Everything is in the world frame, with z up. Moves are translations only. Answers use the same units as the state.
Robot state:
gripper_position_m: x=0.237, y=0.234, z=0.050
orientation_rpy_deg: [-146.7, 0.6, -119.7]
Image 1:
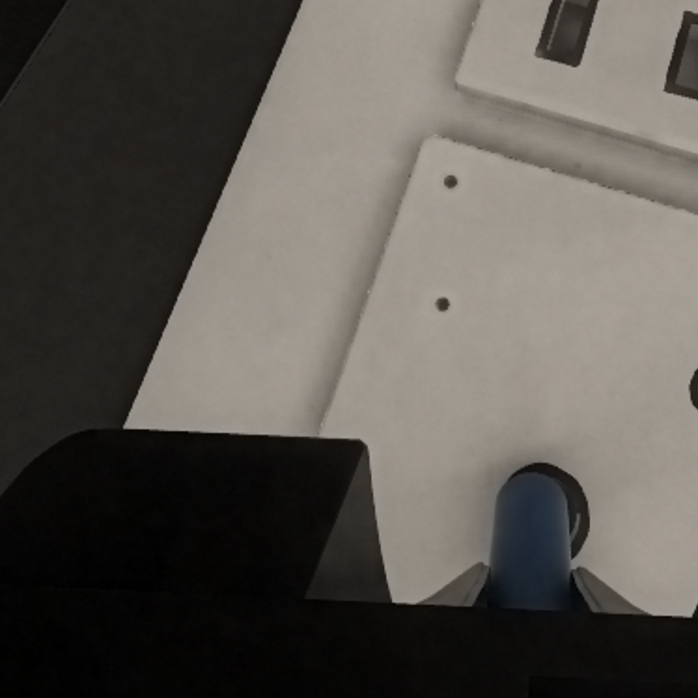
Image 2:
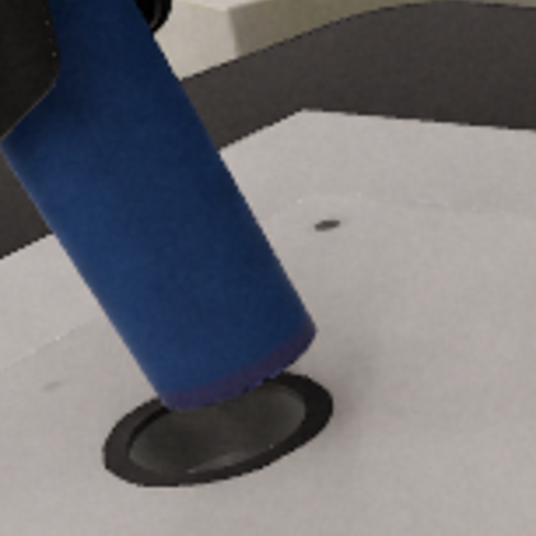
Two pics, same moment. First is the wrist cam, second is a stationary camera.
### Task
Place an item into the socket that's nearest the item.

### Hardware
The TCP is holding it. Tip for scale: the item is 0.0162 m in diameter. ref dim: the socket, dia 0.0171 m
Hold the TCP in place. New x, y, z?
x=0.237, y=0.234, z=0.050
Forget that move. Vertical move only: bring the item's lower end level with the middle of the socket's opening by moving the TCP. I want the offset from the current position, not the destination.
x=0.000, y=0.000, z=-0.005
